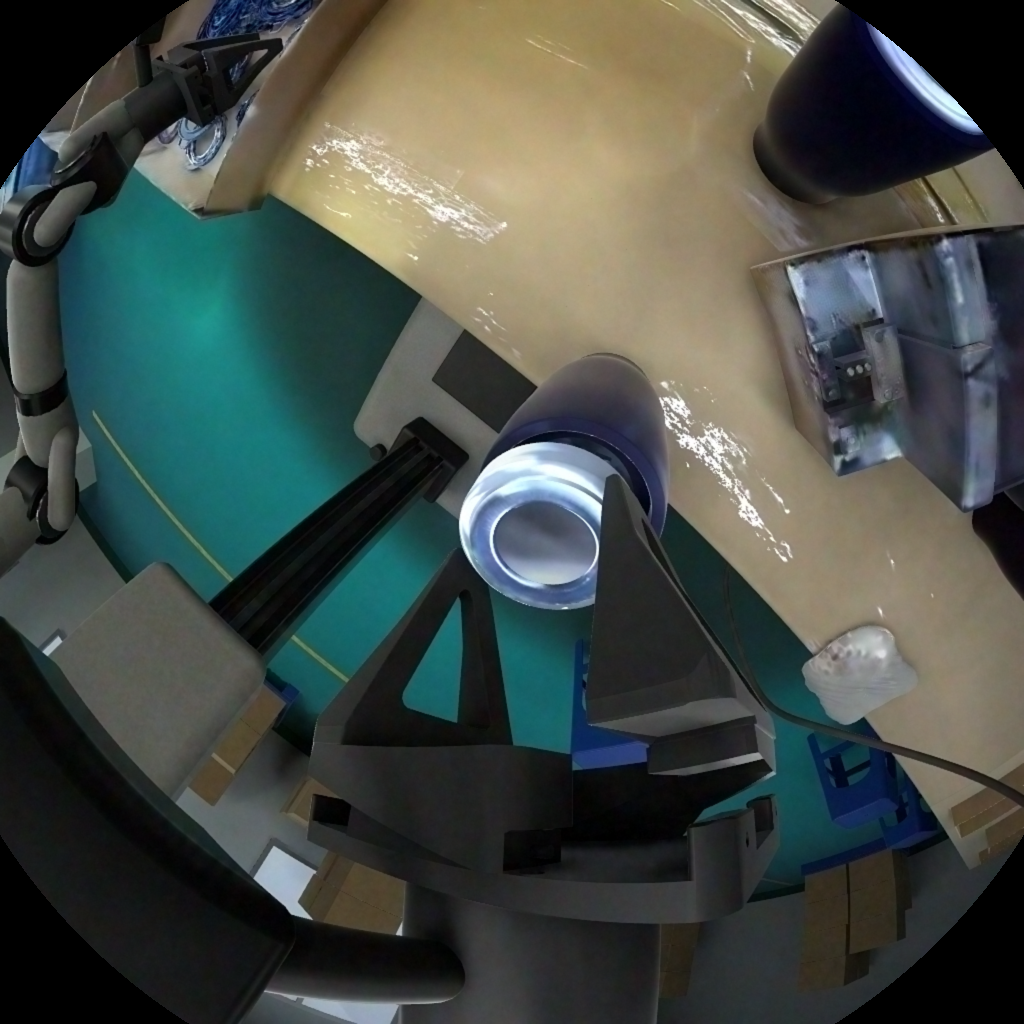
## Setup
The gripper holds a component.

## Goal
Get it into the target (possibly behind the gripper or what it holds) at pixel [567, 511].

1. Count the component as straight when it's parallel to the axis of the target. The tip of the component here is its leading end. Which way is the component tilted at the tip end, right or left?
Left
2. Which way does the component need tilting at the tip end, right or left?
Right
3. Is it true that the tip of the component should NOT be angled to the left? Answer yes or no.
yes
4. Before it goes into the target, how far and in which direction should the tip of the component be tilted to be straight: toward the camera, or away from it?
2° away from the camera
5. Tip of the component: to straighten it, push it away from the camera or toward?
Away
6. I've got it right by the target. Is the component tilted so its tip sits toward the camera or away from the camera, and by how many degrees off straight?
Tip toward the camera, 2°
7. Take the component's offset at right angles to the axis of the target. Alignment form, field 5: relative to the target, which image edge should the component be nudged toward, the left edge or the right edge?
Right edge
